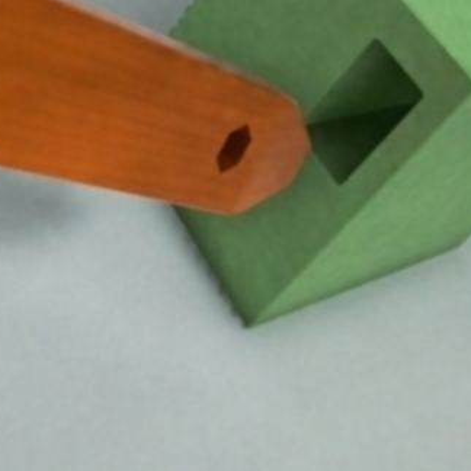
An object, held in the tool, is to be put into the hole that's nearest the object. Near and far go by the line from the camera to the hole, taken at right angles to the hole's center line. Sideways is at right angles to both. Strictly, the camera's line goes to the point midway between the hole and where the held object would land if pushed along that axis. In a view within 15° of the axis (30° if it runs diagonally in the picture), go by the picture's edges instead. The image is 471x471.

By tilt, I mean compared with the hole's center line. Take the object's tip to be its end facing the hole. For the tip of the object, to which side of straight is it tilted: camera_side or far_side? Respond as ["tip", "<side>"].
["tip", "far_side"]
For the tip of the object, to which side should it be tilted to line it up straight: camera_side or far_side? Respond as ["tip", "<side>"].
["tip", "camera_side"]
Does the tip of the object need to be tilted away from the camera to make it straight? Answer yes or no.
no
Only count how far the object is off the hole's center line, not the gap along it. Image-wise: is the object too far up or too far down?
Too far down
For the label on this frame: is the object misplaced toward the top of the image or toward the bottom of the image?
Bottom
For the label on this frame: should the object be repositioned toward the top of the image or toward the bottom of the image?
Top
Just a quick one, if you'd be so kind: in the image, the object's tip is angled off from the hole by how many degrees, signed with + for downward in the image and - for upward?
+12°
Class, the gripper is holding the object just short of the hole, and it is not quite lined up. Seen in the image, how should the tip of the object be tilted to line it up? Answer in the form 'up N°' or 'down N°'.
up 12°
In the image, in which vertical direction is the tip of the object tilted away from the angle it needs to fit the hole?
Down
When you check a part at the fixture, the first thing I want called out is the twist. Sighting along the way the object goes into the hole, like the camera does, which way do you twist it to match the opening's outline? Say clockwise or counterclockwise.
clockwise
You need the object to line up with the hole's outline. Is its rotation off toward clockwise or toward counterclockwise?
It's off toward counterclockwise.
